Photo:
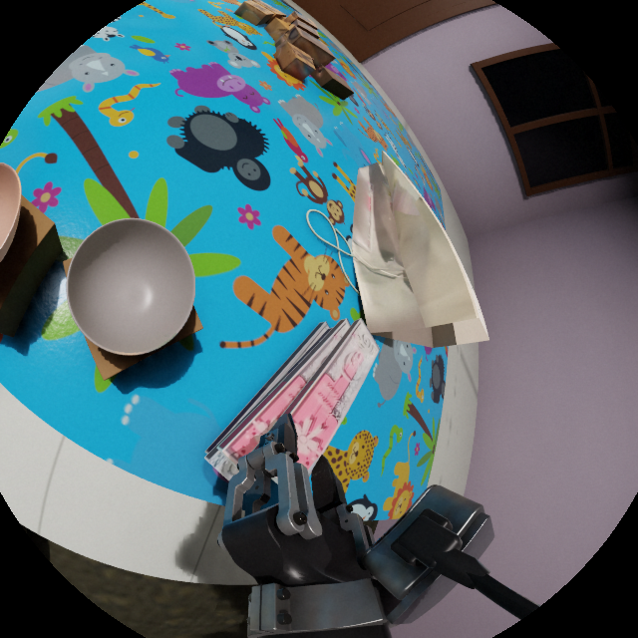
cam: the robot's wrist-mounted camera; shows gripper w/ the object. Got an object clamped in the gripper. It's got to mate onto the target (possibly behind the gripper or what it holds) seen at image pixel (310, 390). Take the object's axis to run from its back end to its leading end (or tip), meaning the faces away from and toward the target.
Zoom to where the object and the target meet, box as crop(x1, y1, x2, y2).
crop(170, 320, 430, 580)
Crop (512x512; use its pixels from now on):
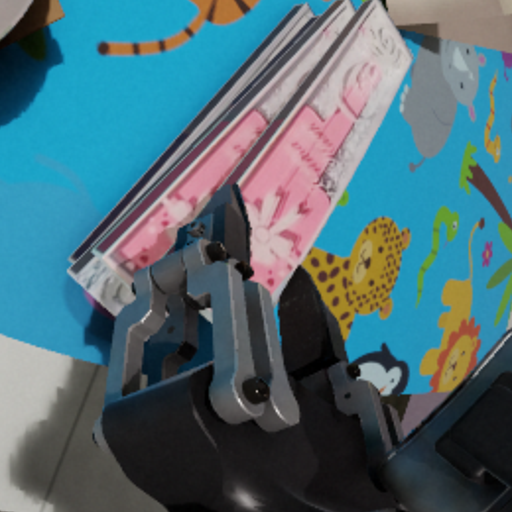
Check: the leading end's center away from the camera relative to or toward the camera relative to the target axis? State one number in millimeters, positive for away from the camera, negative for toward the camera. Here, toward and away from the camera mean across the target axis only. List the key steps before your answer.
Leading end at (312, 139), target at (276, 139)
Gap along the axis ≈ 15.1 mm
Pushed straight on, it lands at (290, 138)
Its miss has a component of 13.9 px away from the camera
Scale that way ≈ 1.4 px/mm
Offset = 13.9 / 1.4 = 9.9 mm
=> +9.9
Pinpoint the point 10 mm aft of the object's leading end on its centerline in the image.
(327, 136)
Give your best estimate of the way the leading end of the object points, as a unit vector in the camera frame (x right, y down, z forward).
[-0.70, 0.33, 0.63]
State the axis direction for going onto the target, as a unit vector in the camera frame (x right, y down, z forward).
[-0.71, 0.16, 0.68]
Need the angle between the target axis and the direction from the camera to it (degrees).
44 degrees
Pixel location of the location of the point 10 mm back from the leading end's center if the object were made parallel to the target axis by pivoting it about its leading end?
(327, 140)
